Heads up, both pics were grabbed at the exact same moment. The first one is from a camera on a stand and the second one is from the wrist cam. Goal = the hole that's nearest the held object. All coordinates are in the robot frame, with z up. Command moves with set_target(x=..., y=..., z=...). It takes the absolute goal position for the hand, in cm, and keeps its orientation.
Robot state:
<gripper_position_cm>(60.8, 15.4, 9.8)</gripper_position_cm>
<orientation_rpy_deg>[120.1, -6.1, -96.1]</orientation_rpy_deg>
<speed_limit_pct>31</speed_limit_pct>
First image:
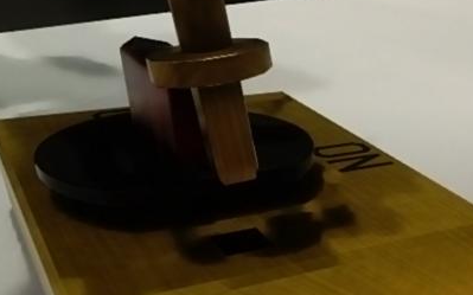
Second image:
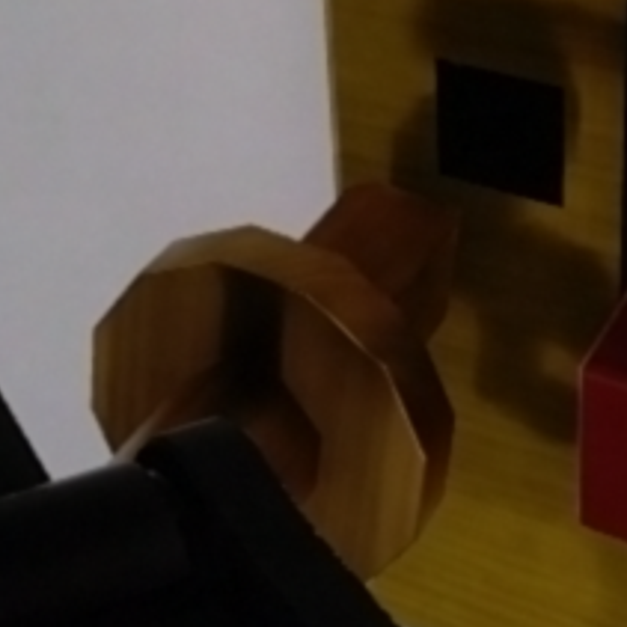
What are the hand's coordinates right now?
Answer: (60.8, 15.4, 9.8)
